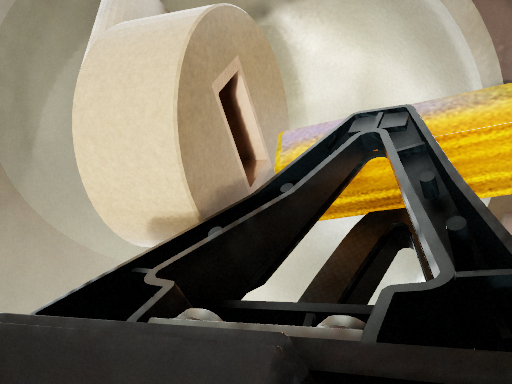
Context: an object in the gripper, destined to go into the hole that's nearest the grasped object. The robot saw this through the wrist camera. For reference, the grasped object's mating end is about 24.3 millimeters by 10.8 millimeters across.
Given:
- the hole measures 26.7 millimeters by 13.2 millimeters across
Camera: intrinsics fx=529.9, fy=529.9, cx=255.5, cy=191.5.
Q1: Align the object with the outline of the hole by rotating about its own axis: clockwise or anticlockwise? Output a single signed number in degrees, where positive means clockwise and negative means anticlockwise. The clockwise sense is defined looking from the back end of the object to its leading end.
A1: 16.8
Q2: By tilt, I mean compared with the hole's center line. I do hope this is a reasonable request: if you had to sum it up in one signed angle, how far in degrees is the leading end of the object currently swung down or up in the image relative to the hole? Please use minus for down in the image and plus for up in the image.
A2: -6.6°
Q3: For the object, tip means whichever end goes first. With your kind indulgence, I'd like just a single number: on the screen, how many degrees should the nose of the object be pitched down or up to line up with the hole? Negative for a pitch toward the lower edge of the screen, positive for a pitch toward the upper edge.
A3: +6.6°
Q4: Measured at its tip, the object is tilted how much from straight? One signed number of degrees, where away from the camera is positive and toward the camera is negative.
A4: -5.7°
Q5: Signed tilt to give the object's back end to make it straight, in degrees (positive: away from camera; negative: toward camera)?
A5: -5.7°
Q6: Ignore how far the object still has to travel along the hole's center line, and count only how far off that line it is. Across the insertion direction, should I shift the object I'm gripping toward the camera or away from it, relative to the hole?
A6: I should shift it toward the camera.
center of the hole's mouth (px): [244, 129]
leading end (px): [288, 179]
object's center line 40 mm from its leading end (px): [459, 153]
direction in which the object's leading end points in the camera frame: [-0.93, 0.13, 0.35]
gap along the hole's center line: 9.8 mm
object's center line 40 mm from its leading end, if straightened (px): [460, 175]
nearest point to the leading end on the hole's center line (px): [280, 127]
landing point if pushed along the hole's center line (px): [253, 179]
